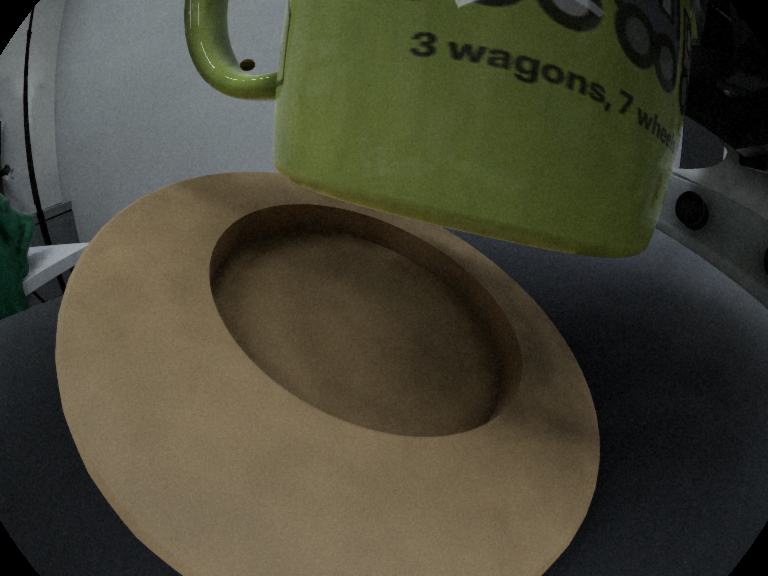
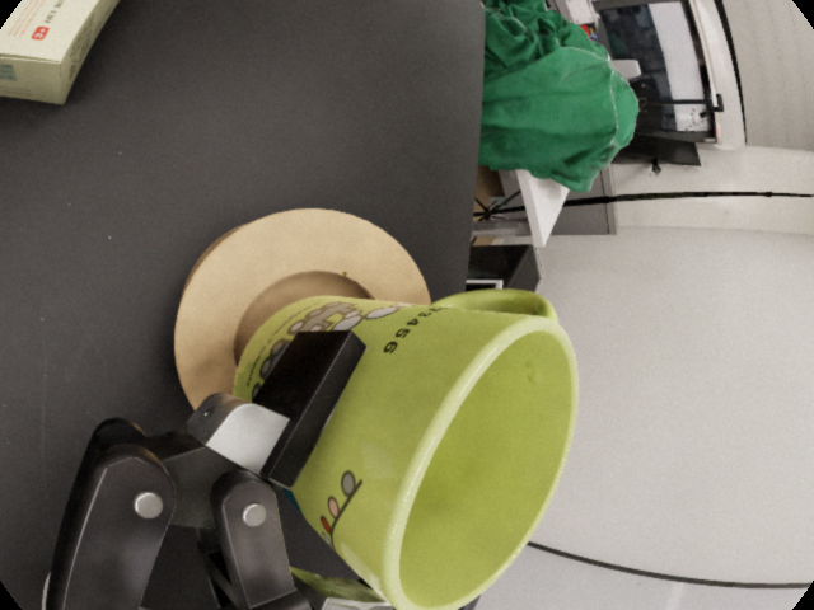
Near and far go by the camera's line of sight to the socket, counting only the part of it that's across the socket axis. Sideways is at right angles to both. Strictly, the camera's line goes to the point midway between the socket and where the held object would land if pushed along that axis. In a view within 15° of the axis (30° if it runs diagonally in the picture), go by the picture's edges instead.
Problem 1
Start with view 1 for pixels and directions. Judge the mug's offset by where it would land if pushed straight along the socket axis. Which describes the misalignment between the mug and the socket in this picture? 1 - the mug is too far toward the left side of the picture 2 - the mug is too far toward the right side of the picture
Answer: 2
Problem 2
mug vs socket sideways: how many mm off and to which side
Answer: 6 mm, right
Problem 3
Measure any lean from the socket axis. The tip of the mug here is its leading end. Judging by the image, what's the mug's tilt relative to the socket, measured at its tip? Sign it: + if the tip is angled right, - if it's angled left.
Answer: 16°
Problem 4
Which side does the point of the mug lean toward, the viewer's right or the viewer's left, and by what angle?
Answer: The viewer's right, 16°
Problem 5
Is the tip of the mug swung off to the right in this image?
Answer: Yes.
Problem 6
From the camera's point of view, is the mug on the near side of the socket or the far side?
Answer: The far side.
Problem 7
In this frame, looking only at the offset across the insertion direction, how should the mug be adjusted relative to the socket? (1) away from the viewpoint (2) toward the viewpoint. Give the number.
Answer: 2
